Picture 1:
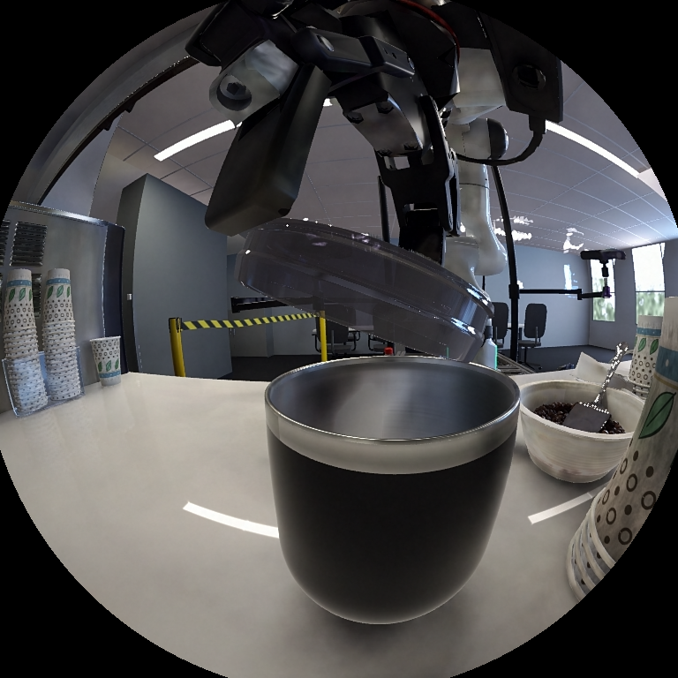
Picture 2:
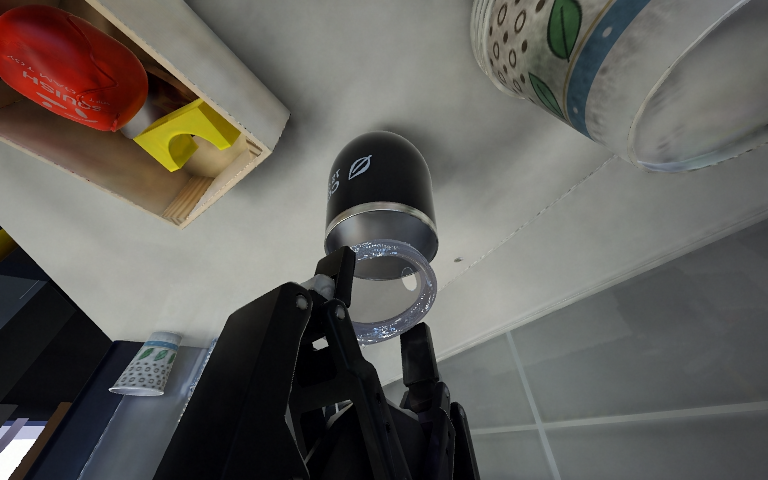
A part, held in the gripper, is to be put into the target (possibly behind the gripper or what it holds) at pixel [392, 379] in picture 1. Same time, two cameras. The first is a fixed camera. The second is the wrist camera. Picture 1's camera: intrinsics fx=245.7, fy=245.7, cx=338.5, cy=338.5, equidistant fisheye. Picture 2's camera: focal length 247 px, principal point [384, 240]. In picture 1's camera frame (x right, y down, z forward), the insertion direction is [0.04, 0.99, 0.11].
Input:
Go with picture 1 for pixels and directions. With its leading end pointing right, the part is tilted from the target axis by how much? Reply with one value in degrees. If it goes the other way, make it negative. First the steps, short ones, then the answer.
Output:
Leading end at [353, 315]
10 mm back along its center line: [365, 284]
If it were straight, that would be at [352, 282]
The difference has a component of 12.3 px right
At about 3.3 px/mm, that's 12.3 / 3.3 = 3.7 mm
Its back end leans asin(3.7 / 10) = 22° that way, so its leading end points left
So: -22

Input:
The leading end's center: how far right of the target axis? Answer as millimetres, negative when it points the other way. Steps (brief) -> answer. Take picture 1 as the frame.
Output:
Leading end at [353, 315], target at [392, 379]
Gap along the axis ≈ 20.5 mm
Pushed straight in, it lands at [355, 380]
Its miss has a component of 36.9 px left
Scale that way ≈ 3.16 px/mm
Offset = 36.9 / 3.16 = 11.7 mm
So: -11.7

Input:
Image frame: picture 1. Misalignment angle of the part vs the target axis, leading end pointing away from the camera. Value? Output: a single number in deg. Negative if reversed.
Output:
2
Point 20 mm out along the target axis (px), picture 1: [392, 315]
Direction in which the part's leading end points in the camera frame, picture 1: [-0.33, 0.93, 0.19]
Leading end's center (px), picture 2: [376, 285]
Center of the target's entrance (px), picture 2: [381, 251]
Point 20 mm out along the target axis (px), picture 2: [382, 275]
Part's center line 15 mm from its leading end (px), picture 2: [380, 300]
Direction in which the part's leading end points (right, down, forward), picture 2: [-0.22, -0.49, 0.84]
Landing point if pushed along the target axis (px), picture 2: [375, 260]

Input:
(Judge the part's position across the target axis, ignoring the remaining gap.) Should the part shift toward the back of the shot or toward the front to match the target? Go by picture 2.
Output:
Toward the front

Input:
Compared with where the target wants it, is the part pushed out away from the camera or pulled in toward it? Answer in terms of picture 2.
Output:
Pushed out
